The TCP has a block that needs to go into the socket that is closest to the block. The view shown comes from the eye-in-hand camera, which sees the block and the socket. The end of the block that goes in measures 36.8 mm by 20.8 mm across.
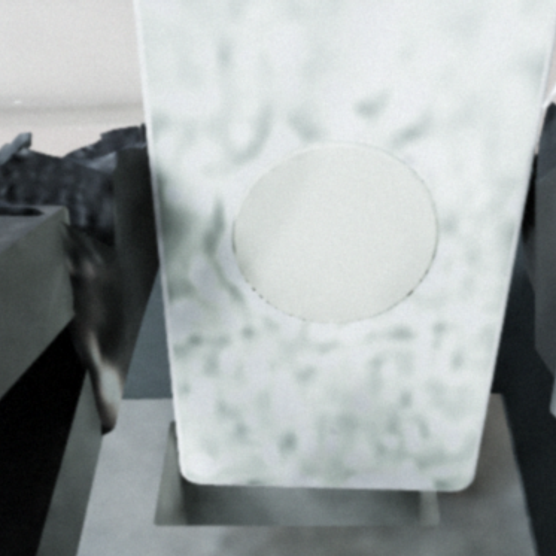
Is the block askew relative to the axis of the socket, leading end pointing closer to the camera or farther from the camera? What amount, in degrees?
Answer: 1 degree farther
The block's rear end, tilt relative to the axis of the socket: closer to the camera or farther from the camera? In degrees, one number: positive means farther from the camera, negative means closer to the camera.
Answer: -1
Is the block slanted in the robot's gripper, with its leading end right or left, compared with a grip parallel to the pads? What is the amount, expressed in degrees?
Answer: 1 degree right
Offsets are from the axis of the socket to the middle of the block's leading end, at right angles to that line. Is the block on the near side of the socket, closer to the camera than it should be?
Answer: No
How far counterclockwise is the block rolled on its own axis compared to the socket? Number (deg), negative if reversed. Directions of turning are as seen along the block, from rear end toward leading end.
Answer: -2
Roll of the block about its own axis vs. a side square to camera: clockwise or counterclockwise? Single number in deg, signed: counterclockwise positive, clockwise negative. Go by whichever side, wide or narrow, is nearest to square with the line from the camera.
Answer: 0
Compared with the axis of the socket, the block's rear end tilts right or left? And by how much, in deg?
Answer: 1 degree right
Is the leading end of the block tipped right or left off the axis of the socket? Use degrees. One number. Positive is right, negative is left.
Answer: -1
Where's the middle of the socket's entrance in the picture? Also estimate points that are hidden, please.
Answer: (295, 469)
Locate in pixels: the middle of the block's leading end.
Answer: (326, 434)
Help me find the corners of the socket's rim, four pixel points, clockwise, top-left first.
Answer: (170, 420), (426, 416), (440, 525), (153, 525)
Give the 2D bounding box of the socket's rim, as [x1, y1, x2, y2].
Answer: [153, 416, 440, 525]
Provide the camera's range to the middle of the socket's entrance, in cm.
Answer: 13.4 cm
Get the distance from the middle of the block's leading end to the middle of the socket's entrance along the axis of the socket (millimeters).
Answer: 5.7
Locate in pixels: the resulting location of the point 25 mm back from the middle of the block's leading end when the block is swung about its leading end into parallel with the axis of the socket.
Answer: (325, 273)
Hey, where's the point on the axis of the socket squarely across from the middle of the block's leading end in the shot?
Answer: (294, 438)
